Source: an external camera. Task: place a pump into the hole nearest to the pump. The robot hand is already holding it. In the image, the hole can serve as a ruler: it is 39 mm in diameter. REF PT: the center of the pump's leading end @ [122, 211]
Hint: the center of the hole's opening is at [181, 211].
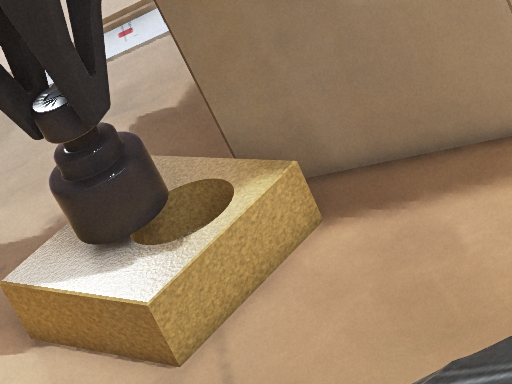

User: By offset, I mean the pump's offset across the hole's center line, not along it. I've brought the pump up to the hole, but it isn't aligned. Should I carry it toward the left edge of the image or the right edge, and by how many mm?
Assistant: The right edge, 18 mm
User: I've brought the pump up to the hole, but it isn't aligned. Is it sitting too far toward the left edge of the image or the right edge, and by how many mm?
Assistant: The left edge, 18 mm
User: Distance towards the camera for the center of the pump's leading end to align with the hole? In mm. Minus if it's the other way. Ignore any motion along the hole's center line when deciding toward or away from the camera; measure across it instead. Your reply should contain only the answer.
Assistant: +8
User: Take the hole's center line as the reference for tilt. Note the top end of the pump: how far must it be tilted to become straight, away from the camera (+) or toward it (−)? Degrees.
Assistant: 4.1°
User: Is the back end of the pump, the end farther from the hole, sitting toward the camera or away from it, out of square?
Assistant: Toward the camera
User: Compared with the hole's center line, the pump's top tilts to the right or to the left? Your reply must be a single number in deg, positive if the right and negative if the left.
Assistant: -1.4
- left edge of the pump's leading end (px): [76, 235]
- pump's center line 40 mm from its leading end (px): [70, 117]
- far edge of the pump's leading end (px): [112, 190]
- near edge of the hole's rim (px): [193, 232]
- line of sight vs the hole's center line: 65.1°
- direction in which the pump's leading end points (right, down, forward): [0.38, 0.78, 0.49]
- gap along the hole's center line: 6 mm
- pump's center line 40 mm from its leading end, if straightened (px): [71, 113]
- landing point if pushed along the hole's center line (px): [129, 226]
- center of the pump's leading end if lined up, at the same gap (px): [173, 195]
